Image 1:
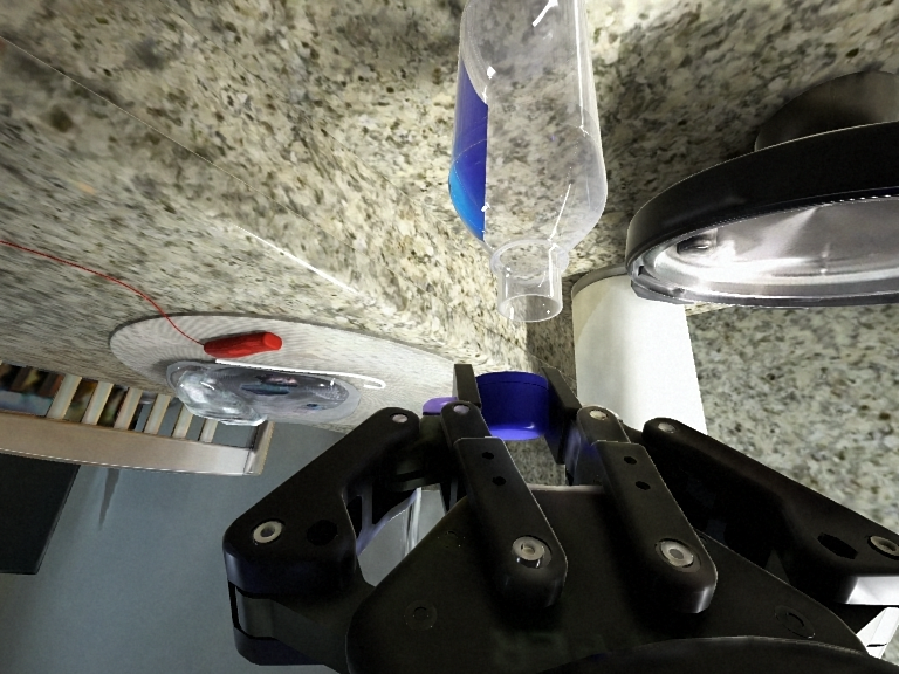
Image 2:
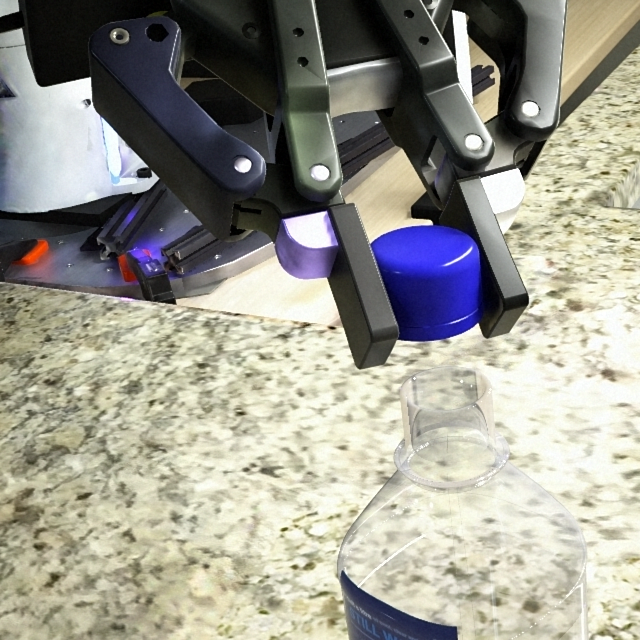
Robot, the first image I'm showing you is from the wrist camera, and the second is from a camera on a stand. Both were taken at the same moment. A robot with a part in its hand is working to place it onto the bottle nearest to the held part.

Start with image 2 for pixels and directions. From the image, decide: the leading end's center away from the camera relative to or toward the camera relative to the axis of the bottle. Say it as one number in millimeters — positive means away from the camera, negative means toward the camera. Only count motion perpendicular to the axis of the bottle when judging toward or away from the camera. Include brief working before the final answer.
Image 2: leading end at (424, 314), bottle at (445, 389)
Image 1: leading end at (507, 382), bottle at (529, 308)
Let g be the gap along the axis, d the offset away from image 2's camera, and s the offset to the right in image 2
s ≈ -3.6 mm
In image 2 it looks 19.4 mm out along the axis: 0.86 g + 0.51 d = 19.4
In image 1 it looks 28.4 mm out along the axis: 0.89 g - 0.38 d + 0.26 s = 28.4
Solving: g = 28.6 mm, d = -10.2 mm
=> -10.2

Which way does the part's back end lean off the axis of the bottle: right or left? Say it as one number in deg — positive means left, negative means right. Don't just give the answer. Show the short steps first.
Leading end at (424, 314)
10 mm back along its center line: (422, 279)
If it were straight, that would be at (421, 279)
The difference has a component of 1.2 px right
At about 3.98 px/mm, that's 1.2 / 3.98 = 0.3 mm
Its back end leans asin(0.3 / 10) = 2° that way, so its leading end points left
=> -2

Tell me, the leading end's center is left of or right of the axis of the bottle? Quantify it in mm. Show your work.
Leading end at (424, 314), bottle at (445, 389)
Gap along the axis ≈ 28.6 mm
Pushed straight on, it lands at (434, 409)
Its miss has a component of 13.3 px left
Scale that way ≈ 3.72 px/mm
Offset = 13.3 / 3.72 = 3.6 mm
=> Left, 3.6 mm
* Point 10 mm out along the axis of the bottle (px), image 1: (530, 331)
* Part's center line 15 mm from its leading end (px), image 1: (508, 421)
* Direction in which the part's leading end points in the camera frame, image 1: [0.03, -0.92, 0.38]
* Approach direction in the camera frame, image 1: [0.06, -0.92, 0.39]
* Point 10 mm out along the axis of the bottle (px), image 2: (442, 357)
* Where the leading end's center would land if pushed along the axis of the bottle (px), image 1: (508, 316)

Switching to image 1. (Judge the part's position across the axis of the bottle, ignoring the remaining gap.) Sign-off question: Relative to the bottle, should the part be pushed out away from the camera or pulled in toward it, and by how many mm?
In toward the camera, 6.7 mm
